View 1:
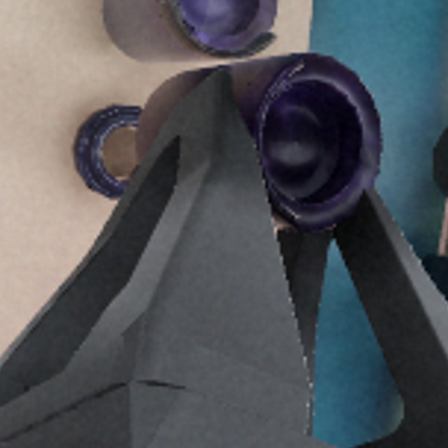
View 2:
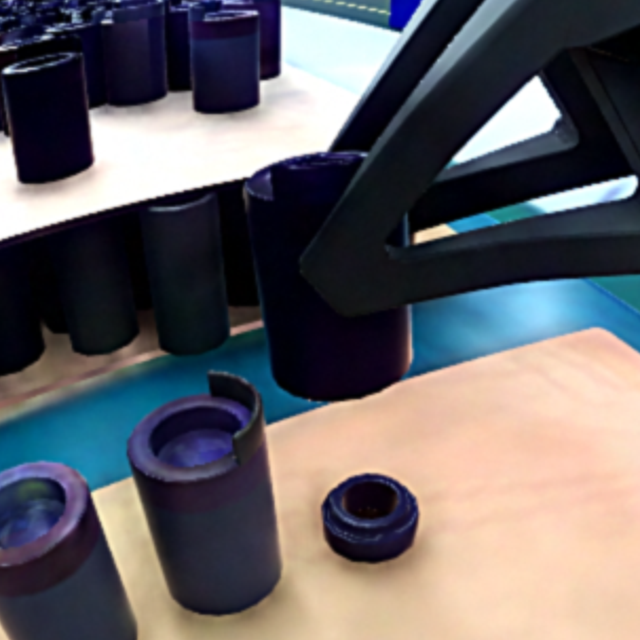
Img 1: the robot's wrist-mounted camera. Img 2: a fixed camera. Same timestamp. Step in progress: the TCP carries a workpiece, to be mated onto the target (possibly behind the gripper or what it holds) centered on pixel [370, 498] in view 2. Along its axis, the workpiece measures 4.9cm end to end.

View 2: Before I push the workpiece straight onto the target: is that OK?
Not yet. Swing the workpiece's tail end 4° right, pivoting on its leading end. Move the workpiece 6.0 mm right. Then push it straight on.
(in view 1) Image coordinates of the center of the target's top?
(128, 153)
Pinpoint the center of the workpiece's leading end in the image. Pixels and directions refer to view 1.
(201, 141)
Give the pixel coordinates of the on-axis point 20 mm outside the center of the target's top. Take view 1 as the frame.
(155, 159)
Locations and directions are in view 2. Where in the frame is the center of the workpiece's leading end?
(341, 363)
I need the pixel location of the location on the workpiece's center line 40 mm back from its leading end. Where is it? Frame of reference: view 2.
(325, 188)
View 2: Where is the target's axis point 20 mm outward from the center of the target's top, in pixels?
(369, 436)
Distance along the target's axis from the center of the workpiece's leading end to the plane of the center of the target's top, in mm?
41.1 mm
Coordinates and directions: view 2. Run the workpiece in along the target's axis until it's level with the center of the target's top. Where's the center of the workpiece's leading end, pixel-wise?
(346, 501)
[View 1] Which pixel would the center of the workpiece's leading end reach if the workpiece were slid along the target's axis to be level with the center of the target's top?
(138, 132)
